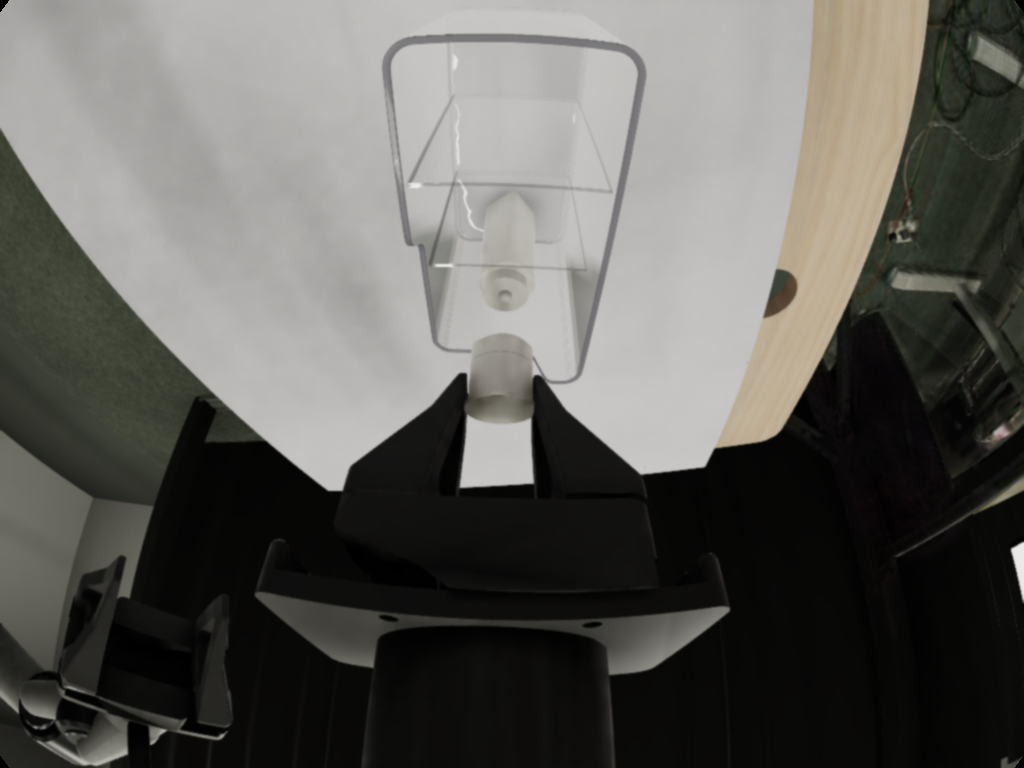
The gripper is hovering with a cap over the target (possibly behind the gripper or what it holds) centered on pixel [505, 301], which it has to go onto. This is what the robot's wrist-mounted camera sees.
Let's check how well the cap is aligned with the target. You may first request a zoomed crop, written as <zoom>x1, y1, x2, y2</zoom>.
<zoom>420, 260, 600, 440</zoom>
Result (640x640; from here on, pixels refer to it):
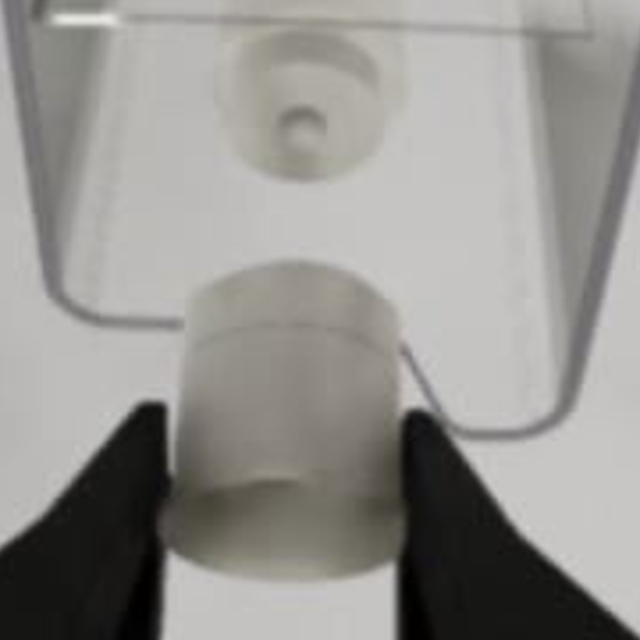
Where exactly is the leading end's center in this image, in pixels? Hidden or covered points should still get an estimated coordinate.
(292, 320)
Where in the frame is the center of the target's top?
(302, 147)
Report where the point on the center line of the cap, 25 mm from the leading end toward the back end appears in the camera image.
(285, 525)
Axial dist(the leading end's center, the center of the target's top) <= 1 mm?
No
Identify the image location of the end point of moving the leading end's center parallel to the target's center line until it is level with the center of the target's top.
(298, 199)
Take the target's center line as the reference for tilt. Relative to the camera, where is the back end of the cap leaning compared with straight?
Away from the camera
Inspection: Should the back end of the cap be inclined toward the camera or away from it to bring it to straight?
The back end should be inclined 9.6° toward the camera.
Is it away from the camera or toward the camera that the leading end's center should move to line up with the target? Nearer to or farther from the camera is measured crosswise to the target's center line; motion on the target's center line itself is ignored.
Toward
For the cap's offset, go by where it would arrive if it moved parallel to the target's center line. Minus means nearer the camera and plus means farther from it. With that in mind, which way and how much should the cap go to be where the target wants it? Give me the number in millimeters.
-8.6 mm
